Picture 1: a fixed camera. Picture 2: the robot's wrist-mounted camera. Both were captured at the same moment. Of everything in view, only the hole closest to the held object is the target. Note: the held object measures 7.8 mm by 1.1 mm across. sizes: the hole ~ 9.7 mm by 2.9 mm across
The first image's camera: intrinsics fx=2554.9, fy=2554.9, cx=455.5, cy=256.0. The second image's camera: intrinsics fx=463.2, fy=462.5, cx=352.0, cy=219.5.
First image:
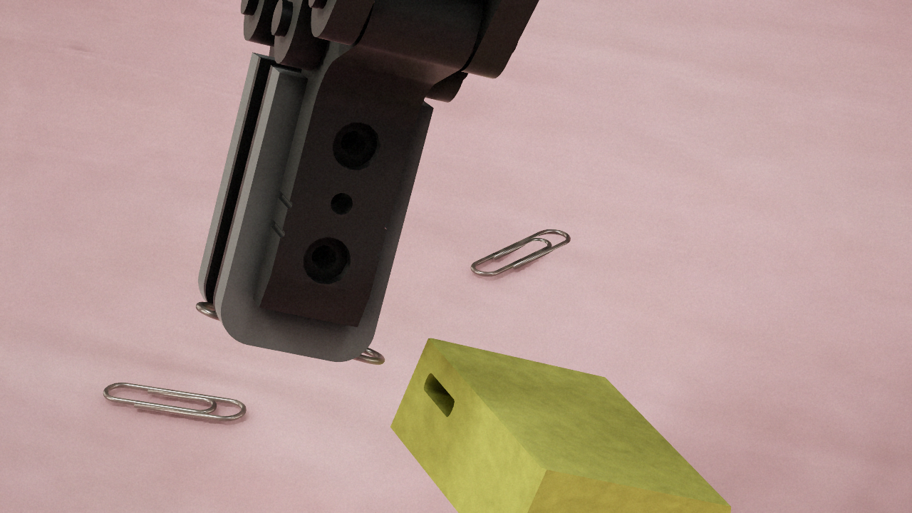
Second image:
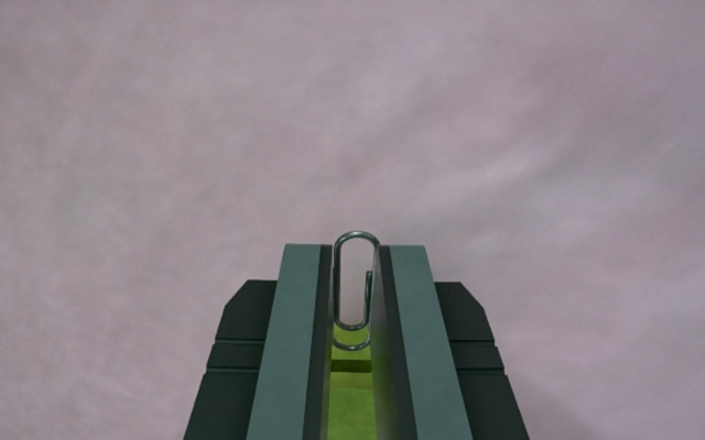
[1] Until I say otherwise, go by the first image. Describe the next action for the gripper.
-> Swing the held object's back end 3 deg down in the image and 13 deg toward the camera, pivoting on its leading end. Twist it 9 deg clockwise, as seen from its back end. Shift the held object 3.3 mm down in the image and 1.4 mm toward the camera. Then guide it straight in.
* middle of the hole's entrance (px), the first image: (438, 394)
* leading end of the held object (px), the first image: (384, 359)
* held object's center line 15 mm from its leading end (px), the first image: (286, 332)
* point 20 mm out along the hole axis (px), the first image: (319, 369)
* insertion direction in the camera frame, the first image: [0.84, 0.21, 0.51]
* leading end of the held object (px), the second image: (350, 349)
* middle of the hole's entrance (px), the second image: (349, 365)
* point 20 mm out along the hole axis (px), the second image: (326, 300)
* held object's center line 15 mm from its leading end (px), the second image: (352, 294)
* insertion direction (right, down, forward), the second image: [0.20, 0.76, 0.62]
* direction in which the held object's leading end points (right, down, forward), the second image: [-0.03, 0.77, 0.64]
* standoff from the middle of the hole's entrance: 9.3 mm
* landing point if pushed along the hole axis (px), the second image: (359, 378)
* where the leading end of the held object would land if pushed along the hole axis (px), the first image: (439, 371)
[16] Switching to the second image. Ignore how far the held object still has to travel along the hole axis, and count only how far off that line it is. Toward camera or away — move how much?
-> 3.4 mm away from the camera.
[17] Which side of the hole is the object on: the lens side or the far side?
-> the lens side
